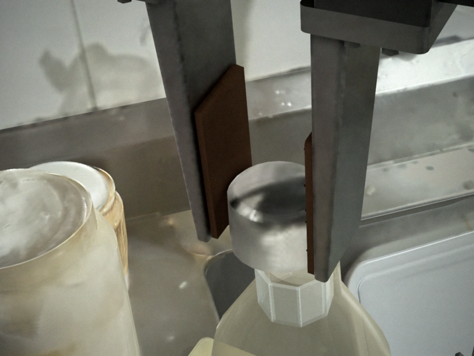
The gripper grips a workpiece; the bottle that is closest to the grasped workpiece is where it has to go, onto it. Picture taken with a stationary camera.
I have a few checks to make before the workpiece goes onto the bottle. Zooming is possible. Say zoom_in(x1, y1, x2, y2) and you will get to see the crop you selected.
zoom_in(180, 140, 380, 340)
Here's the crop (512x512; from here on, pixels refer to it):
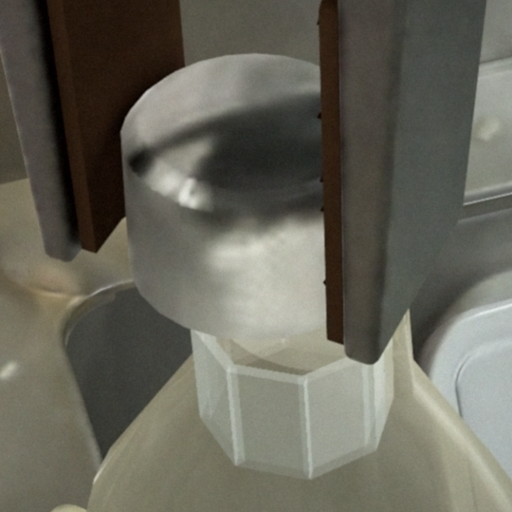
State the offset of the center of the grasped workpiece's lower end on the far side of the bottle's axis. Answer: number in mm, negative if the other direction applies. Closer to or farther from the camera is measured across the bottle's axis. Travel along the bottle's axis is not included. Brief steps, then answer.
Leading end at (253,253), bottle at (291,312)
Gap along the axis ≈ 10.1 mm
Pushed straight on, it lands at (257,316)
Its miss has a component of 1.8 px closer to the camera
Scale that way ≈ 5.6 px/mm
Offset = 1.8 / 5.6 = 0.3 mm
=> -0.3
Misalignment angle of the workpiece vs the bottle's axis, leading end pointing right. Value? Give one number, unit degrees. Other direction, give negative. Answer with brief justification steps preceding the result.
Leading end at (253,253)
20 mm back along its center line: (251,118)
If it were straight, that would be at (244,119)
The difference has a component of 7.2 px right
At about 8.85 px/mm, that's 7.2 / 8.85 = 0.8 mm
Its upper end leans asin(0.8 / 20) = 2° that way, so its leading end points left
=> -2
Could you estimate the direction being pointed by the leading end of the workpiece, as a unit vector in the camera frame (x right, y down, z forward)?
[0.04, 0.81, 0.58]
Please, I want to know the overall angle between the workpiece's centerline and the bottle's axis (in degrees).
2°
